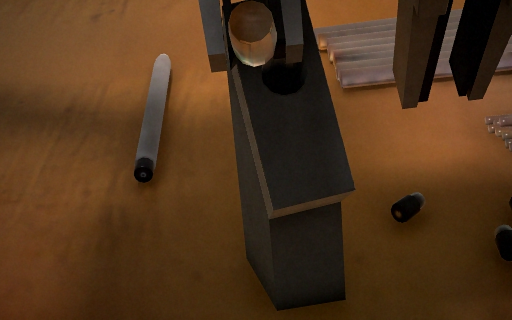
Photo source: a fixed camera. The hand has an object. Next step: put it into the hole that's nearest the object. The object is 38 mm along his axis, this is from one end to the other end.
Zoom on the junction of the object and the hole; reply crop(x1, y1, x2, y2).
crop(160, 0, 330, 170)
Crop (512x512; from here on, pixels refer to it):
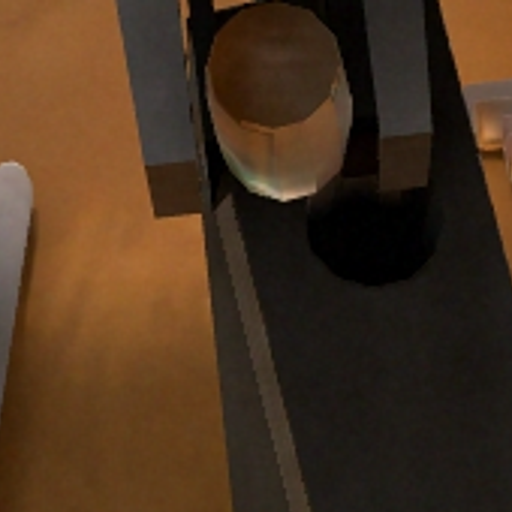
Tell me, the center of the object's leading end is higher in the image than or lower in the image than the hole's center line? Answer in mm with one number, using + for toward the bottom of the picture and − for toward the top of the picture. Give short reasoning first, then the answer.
Leading end at (285, 139), hole at (374, 216)
Gap along the axis ≈ 22.5 mm
Pushed straight in, it lands at (280, 201)
Its miss has a component of 14.6 px toward the top of the picture
Scale that way ≈ 10.85 px/mm
Offset = 14.6 / 10.85 = 1.3 mm
Answer: -1.3
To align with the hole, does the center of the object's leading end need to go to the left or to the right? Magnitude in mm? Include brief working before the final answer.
Leading end at (285, 139), hole at (374, 216)
Gap along the axis ≈ 22.5 mm
Pushed straight in, it lands at (280, 201)
Its miss has a component of 93.3 px to the left
Scale that way ≈ 11.08 px/mm
Offset = 93.3 / 11.08 = 8.4 mm
Answer: Right, 8.4 mm
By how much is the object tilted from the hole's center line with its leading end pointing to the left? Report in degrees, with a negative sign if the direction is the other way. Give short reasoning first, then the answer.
Leading end at (285, 139)
30 mm back along its center line: (276, 83)
If it were straight, that would be at (292, 35)
The difference has a component of 15.7 px to the left
At about 13.95 px/mm, that's 15.7 / 13.95 = 1.1 mm
Its rear end leans asin(1.1 / 30) = 2° that way, so its leading end points to the right
Answer: -2
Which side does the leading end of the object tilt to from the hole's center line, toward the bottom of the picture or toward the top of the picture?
Up
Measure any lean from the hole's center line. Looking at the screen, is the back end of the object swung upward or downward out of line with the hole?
downward
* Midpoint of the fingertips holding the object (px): (288, 164)
